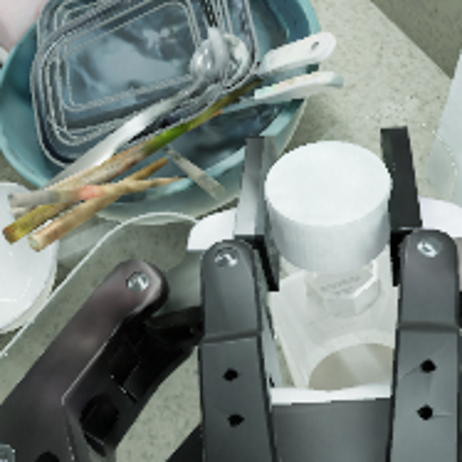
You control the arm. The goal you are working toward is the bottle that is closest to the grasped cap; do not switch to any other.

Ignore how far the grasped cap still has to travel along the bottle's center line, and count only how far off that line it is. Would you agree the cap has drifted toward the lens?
Yes
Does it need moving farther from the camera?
Yes.
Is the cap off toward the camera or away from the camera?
toward the camera
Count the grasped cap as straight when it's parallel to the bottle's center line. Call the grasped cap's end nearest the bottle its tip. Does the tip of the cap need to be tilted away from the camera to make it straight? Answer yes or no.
yes
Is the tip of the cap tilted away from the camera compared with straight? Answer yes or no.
no
